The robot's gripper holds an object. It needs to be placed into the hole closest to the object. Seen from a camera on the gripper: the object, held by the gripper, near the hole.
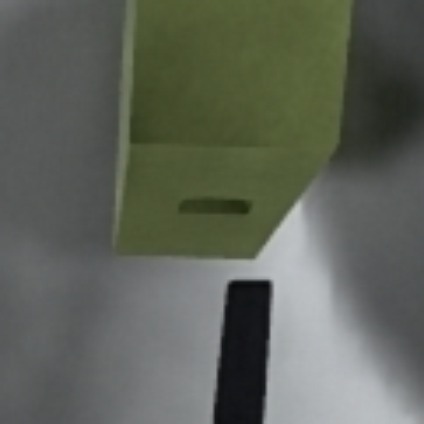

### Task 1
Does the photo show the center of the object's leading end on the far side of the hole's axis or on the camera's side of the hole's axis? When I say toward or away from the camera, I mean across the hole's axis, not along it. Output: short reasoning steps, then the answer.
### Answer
Leading end at (250, 279), hole at (215, 206)
Gap along the axis ≈ 11.8 mm
Pushed straight in, it lands at (255, 211)
Its miss has a component of 6.8 px away from the camera
Scale that way ≈ 1.95 px/mm
Offset = 6.8 / 1.95 = 3.5 mm
Answer: far side
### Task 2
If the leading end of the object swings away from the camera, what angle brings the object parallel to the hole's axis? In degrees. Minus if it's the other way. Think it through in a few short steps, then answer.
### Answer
If it were straight, the object would be seen about 76° from end-on
It's seen about 76° from end-on
Its tail end leans 76 - 76 = 0°
Answer: 0
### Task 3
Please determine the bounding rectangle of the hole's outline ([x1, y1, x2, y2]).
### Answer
[178, 197, 254, 214]
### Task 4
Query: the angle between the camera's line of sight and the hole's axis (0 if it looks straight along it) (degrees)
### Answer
71
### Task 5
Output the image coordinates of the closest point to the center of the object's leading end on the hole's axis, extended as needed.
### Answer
(210, 274)
